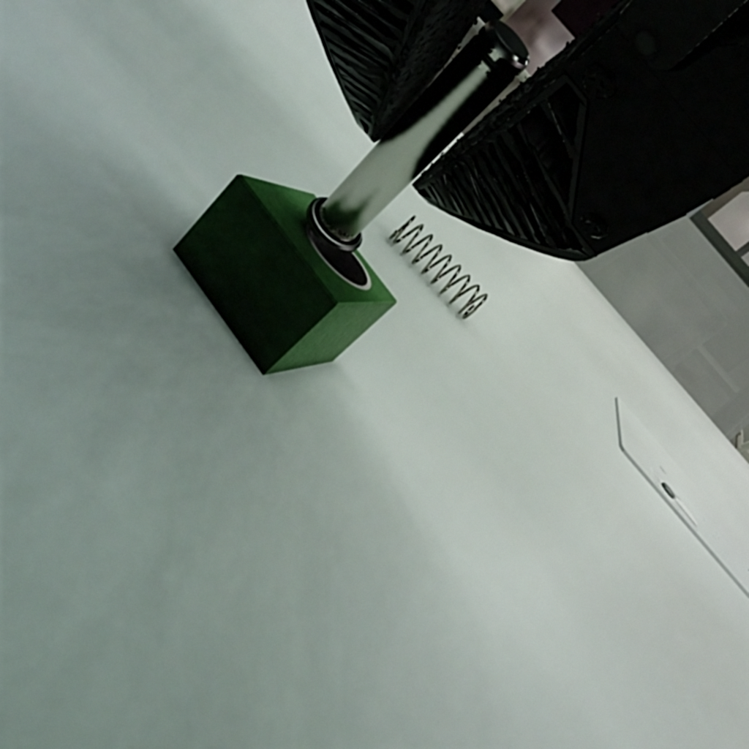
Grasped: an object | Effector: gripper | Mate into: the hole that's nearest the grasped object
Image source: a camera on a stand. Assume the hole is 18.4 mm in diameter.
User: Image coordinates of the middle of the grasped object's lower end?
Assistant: (332, 227)

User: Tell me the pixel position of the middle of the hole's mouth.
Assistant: (339, 256)

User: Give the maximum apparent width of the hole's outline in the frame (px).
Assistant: 78 px

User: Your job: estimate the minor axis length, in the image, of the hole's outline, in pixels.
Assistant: 24 px

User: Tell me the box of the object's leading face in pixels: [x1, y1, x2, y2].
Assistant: [305, 201, 358, 254]

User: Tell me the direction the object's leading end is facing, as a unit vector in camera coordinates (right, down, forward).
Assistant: [-0.60, 0.45, 0.66]

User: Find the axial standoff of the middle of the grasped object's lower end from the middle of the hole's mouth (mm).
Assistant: 3.5 mm

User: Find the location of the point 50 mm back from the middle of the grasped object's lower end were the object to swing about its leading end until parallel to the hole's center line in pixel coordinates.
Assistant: (494, 62)

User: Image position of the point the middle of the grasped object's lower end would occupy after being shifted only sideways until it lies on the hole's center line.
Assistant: (349, 246)

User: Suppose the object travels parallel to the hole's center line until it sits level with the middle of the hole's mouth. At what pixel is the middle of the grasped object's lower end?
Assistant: (322, 237)

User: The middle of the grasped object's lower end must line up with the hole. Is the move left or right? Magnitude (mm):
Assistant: Right, 5.8 mm

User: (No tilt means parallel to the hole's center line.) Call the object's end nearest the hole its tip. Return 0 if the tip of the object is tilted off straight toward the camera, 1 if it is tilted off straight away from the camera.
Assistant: 1

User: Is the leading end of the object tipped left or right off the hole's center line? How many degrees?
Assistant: Right, 0.3°

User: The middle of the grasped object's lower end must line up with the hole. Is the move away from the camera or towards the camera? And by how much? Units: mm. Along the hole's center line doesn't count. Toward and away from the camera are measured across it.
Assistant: Towards, 0.5 mm
